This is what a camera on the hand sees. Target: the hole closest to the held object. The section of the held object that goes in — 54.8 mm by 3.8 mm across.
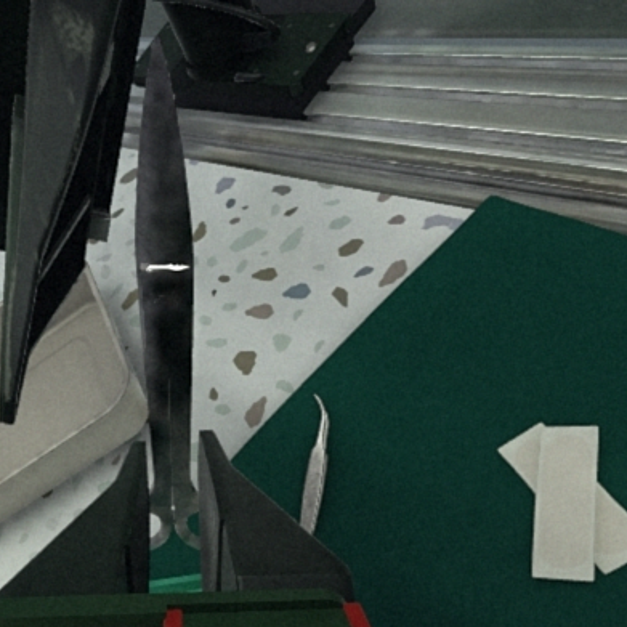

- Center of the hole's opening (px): x=165, y=589
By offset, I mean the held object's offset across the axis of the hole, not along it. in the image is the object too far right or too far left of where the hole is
too far right
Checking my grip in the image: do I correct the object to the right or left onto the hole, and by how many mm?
Left, 4.1 mm
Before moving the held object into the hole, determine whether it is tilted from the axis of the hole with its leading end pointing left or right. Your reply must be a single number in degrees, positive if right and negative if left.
0
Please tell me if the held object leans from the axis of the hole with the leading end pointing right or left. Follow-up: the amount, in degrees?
0°
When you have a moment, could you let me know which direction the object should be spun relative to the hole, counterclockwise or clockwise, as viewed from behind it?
Counterclockwise
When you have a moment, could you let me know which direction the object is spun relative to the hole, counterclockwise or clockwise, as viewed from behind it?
Clockwise
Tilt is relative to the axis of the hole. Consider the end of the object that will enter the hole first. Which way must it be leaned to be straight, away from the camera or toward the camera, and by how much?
Toward the camera, 6°
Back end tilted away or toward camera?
toward
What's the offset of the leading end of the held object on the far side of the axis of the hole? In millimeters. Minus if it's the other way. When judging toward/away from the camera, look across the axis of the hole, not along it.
-0.5
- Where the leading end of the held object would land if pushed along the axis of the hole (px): x=176, y=589
